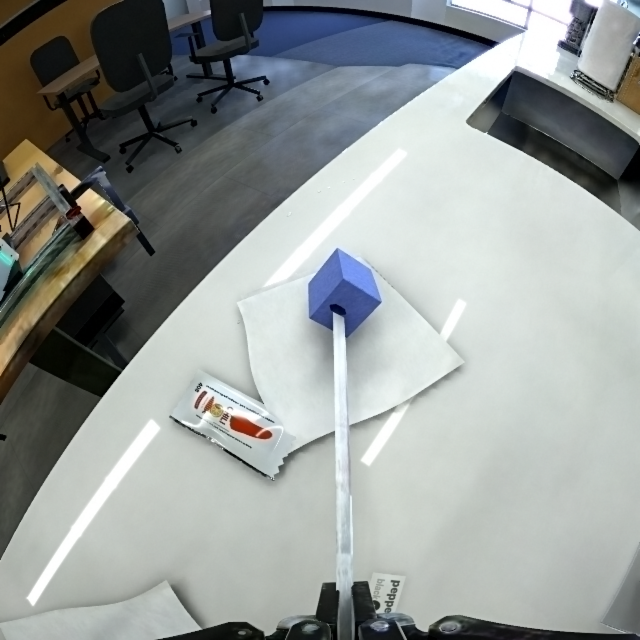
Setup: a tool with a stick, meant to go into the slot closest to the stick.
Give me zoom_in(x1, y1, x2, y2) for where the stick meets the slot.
zoom_in(290, 270, 390, 370)
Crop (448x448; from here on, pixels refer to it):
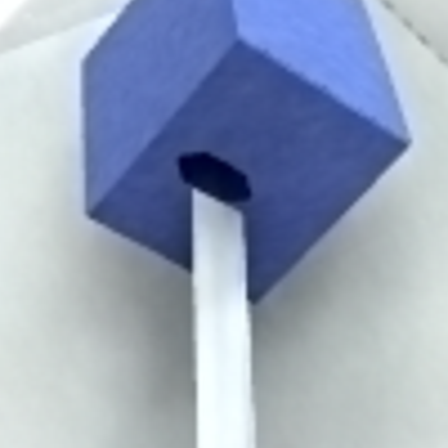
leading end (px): [217, 201]
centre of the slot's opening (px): [214, 177]
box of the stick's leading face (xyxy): [191, 187, 242, 214]
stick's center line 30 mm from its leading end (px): [224, 376]
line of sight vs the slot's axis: 37°
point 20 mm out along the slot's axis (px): [228, 272]
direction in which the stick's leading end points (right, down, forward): [0.01, -0.72, 0.70]
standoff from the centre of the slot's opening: 2.3 mm
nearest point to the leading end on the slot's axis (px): [216, 188]
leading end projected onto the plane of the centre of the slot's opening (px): [216, 191]
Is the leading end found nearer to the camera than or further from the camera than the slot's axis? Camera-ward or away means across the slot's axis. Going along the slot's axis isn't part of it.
further
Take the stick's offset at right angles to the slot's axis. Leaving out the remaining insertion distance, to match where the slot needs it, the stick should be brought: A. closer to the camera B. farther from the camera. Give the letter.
A
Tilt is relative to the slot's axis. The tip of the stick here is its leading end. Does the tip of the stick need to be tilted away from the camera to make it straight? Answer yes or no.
yes
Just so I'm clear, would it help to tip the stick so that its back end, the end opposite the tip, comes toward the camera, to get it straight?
Yes
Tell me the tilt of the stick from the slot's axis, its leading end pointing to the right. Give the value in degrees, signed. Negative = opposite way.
4
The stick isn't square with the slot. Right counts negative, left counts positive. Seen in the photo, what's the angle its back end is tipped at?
4°
